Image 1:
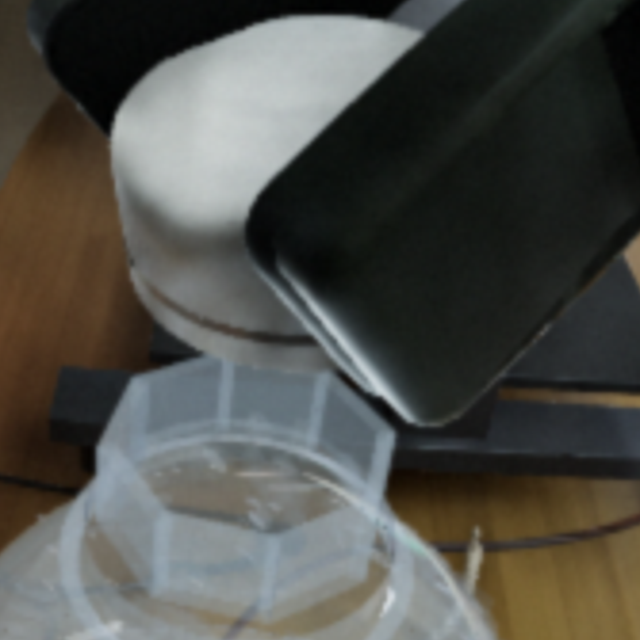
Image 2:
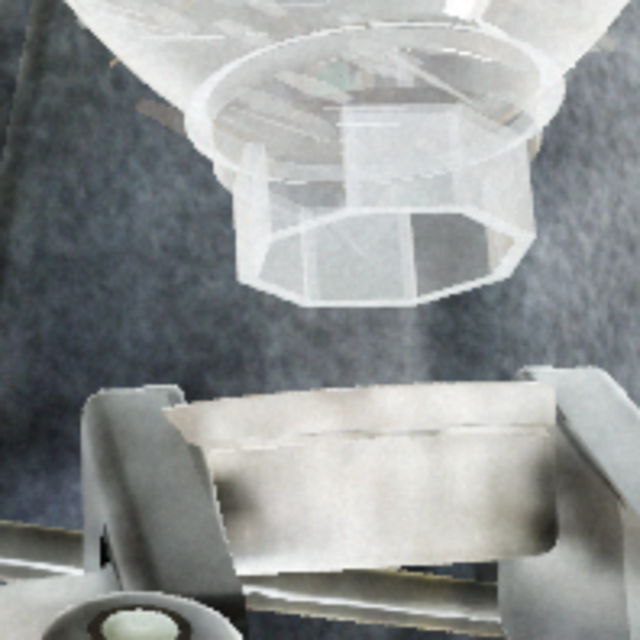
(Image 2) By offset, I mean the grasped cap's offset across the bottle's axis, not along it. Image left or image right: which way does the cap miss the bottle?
Image left
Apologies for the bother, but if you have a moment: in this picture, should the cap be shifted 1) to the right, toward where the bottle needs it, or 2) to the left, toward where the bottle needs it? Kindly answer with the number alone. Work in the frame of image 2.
1
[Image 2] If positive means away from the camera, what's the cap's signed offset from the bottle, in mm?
-8.4 mm
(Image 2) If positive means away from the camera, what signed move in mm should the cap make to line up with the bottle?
+8.4 mm
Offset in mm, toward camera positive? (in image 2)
8.4 mm
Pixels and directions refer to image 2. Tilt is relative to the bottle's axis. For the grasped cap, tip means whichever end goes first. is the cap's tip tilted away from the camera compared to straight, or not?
no
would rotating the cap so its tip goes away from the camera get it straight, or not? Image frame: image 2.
yes
